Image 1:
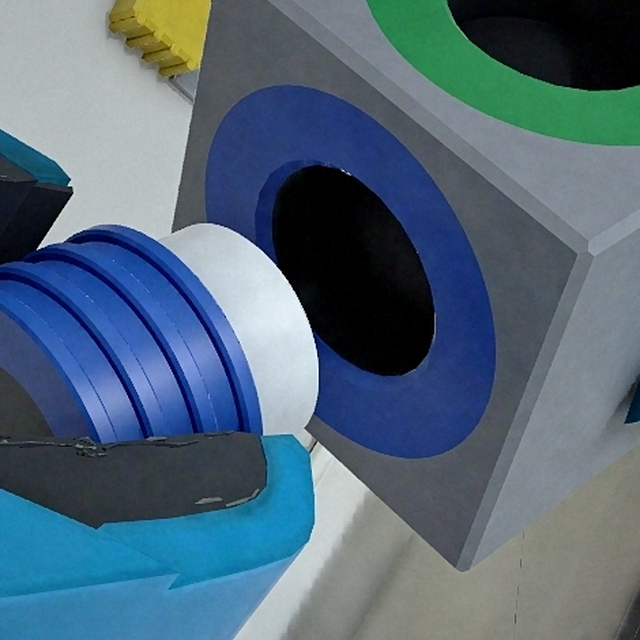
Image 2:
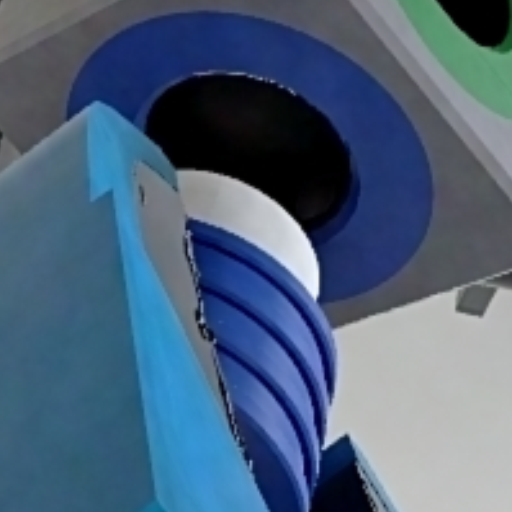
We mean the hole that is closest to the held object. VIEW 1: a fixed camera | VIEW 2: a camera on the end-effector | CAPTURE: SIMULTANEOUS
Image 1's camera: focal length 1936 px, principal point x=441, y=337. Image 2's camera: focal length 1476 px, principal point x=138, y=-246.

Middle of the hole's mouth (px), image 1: x=342, y=277
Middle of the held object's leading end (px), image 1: x=242, y=331
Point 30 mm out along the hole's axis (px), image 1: x=183, y=368
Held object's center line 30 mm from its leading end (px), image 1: x=66, y=418
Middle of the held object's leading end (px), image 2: x=209, y=255
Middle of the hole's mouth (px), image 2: x=243, y=165
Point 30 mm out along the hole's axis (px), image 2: x=190, y=317
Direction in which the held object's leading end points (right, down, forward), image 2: [0.28, -0.41, 0.87]
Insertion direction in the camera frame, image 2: [0.30, -0.46, 0.84]
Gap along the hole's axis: 19 mm
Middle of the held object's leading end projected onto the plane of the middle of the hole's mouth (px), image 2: x=241, y=163
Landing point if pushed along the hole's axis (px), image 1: x=340, y=274
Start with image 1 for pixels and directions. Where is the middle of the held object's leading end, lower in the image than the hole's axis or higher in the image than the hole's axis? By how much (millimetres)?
0 mm
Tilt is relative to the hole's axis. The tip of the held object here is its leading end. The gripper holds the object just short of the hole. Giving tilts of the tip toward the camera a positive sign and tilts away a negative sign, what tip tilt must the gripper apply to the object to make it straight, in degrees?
+2°
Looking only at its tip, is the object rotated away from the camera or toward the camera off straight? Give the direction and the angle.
Away from the camera, 2°
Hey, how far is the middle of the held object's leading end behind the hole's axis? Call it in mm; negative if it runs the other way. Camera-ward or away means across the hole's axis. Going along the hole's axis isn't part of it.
0
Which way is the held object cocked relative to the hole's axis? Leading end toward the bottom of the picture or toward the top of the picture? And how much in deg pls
Down, 3°
